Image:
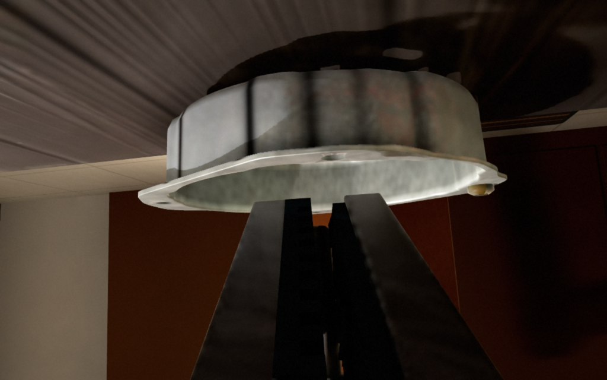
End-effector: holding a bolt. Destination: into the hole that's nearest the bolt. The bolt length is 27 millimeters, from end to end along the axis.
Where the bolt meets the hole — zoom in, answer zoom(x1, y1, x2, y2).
zoom(140, 80, 440, 380)
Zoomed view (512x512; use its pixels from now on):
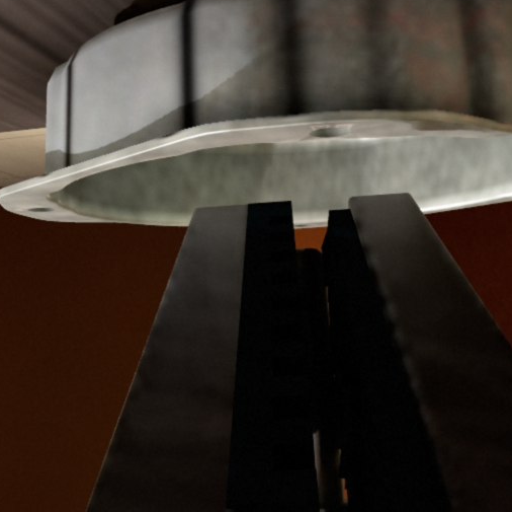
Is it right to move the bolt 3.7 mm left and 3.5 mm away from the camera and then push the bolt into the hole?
No. That move goes the wrong way. Tilt the bolt's rear end 5 degrees away from the camera, pivoting on its leading end. Shift the bolt 3.7 mm right and 3.5 mm away from the camera. Then push it straight in.
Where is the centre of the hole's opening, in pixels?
(330, 132)
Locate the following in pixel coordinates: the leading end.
(304, 250)
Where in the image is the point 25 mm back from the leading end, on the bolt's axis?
(323, 506)
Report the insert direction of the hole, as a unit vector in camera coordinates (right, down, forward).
[-0.05, -0.99, 0.16]
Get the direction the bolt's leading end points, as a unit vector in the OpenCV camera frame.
[-0.07, -0.97, 0.25]
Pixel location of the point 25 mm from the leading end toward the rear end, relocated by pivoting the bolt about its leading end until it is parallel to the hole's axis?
(319, 502)
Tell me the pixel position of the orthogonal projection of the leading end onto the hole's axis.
(338, 251)
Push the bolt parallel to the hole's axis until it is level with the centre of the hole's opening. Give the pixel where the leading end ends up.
(296, 127)
